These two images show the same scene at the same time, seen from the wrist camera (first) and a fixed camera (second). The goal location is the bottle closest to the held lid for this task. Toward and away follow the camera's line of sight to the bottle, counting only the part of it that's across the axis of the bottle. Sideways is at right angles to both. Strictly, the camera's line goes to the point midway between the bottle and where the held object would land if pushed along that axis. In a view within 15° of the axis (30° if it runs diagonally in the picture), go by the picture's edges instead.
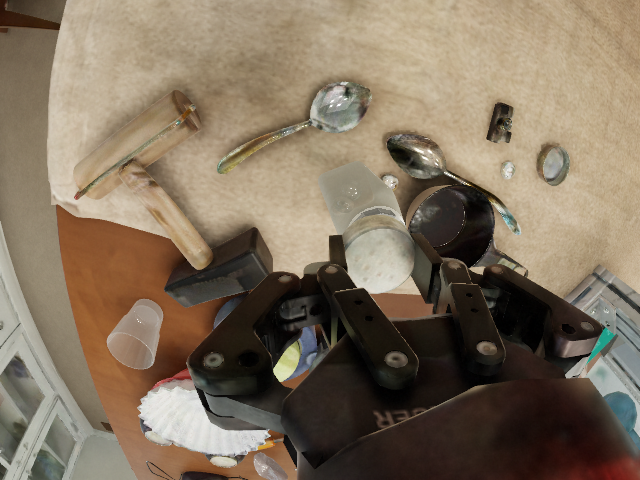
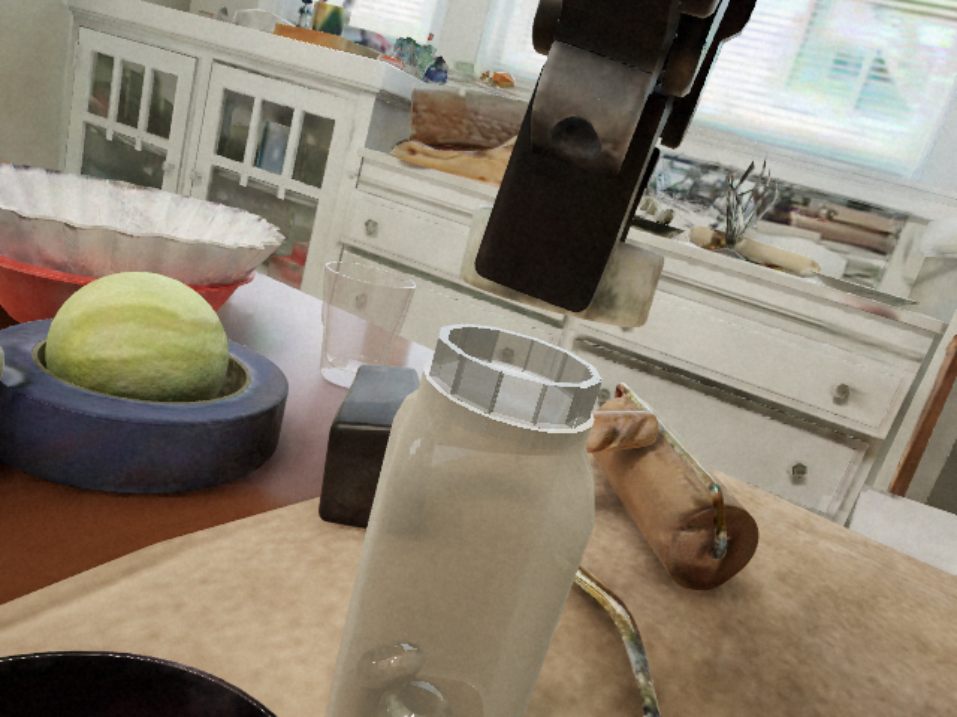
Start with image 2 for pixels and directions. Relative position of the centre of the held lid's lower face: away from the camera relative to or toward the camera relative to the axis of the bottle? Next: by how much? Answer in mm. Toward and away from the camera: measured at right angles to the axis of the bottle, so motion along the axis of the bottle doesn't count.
6 mm away

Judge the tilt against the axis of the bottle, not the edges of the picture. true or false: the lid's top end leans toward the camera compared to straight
false

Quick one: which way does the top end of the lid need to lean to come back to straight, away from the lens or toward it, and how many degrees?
Toward the lens, 5°

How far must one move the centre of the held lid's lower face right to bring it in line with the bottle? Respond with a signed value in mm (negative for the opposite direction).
-3

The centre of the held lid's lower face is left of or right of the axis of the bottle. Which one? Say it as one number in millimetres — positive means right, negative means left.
3

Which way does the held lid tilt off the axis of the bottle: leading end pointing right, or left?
Right
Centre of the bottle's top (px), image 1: (380, 241)
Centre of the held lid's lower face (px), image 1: (374, 247)
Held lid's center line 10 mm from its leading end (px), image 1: (377, 257)
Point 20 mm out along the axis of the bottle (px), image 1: (389, 258)
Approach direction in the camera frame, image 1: [-0.10, -0.44, 0.89]
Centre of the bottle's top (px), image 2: (520, 352)
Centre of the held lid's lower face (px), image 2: (549, 301)
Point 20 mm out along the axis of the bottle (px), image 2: (548, 260)
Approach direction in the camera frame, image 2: [-0.26, 0.92, 0.28]
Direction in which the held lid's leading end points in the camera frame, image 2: [-0.24, 0.95, 0.19]
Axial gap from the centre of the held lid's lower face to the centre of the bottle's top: 11 mm
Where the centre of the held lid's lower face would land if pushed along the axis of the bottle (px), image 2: (534, 349)
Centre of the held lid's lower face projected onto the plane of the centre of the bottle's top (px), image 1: (369, 239)
